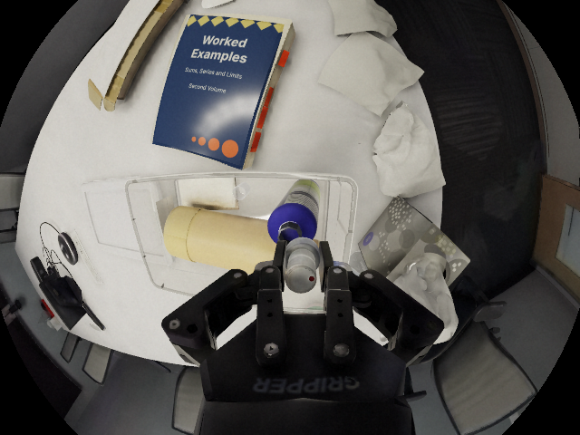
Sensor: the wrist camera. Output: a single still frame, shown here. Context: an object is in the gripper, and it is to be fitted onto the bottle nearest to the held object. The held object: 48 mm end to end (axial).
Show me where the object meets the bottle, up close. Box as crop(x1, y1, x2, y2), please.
crop(250, 230, 360, 340)
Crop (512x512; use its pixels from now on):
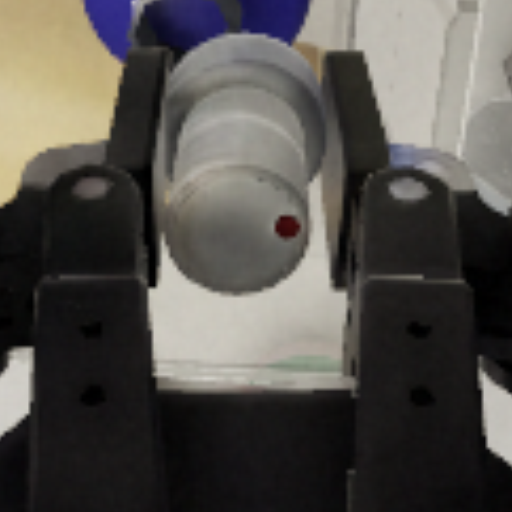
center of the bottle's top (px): (182, 34)
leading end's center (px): (243, 110)
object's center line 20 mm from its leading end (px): (245, 153)
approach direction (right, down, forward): [0.09, -0.36, 0.93]
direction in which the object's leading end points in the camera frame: [0.04, -0.16, 0.99]
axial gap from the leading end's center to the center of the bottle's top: 30 mm
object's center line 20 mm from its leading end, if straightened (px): (237, 177)
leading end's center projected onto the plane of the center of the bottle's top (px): (249, 33)

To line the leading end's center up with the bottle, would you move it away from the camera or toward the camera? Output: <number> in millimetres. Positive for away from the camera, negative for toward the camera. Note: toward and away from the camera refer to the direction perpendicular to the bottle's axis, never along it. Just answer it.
2

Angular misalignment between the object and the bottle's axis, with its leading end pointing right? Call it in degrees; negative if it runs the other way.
-2

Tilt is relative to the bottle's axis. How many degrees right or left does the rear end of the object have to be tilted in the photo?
2° left.

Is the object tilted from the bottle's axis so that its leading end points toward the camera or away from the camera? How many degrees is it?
away, 13°

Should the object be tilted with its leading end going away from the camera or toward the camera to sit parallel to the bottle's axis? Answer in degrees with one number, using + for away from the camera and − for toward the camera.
-13
